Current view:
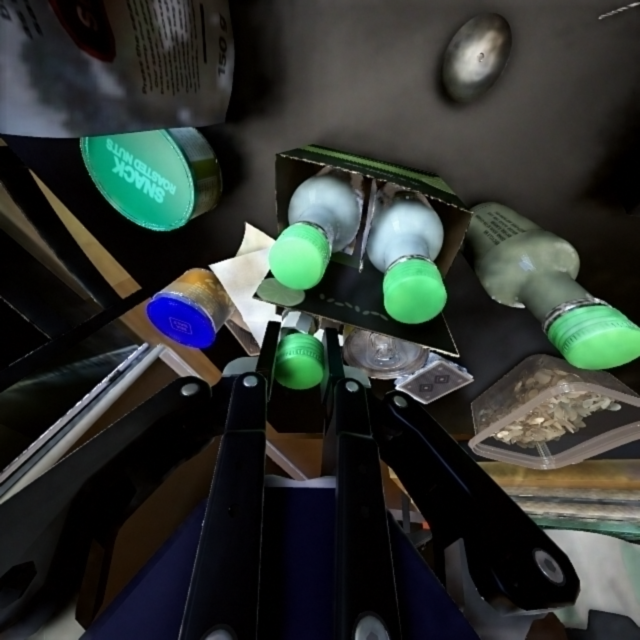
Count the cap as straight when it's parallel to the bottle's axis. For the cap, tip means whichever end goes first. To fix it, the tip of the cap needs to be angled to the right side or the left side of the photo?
It needs to be angled to the right side.

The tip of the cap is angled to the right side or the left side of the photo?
It is angled to the left side.

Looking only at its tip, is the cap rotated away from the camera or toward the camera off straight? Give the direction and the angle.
Away from the camera, 6.4°

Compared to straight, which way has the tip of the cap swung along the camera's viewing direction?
Away from the camera

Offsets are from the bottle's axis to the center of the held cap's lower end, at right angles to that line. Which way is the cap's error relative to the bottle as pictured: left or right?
Right

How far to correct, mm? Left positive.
5.7 mm

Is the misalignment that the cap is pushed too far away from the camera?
No

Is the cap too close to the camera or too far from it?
Too close

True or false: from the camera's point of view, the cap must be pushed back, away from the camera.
True
